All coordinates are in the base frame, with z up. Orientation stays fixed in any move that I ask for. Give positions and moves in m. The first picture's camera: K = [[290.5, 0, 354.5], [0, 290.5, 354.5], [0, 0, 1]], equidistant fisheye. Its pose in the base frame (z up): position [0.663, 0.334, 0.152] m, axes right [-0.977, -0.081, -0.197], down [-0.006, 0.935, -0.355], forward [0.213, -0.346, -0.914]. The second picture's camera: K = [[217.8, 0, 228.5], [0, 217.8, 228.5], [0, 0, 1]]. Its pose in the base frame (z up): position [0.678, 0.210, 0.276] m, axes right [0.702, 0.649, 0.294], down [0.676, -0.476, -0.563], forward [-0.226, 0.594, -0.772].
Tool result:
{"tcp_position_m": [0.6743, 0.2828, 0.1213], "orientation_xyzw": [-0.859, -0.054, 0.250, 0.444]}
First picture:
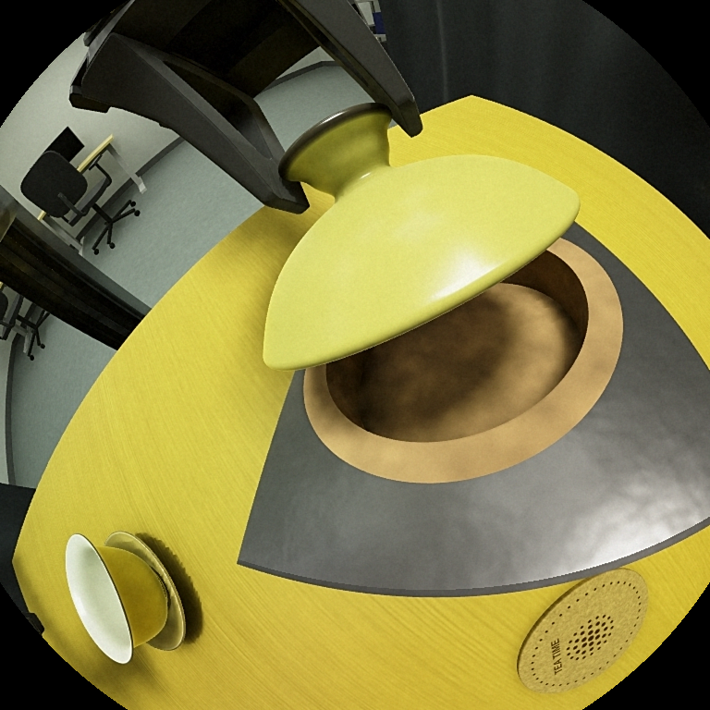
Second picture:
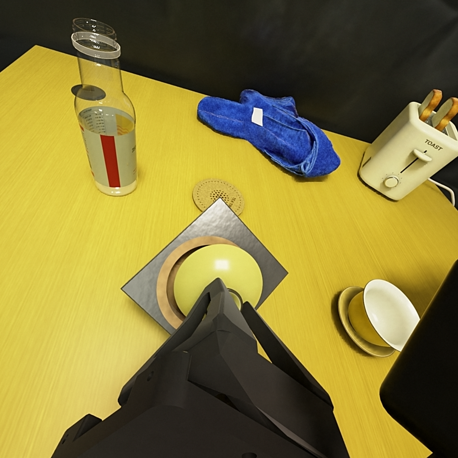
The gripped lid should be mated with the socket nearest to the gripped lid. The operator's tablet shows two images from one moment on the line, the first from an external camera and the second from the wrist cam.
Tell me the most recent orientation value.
[-0.859, -0.054, 0.250, 0.444]
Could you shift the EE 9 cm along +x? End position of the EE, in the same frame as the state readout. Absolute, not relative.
[0.7643, 0.2828, 0.1213]
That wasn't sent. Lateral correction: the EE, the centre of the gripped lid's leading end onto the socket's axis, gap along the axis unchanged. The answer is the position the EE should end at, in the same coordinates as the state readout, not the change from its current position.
[0.6735, 0.2773, 0.1192]
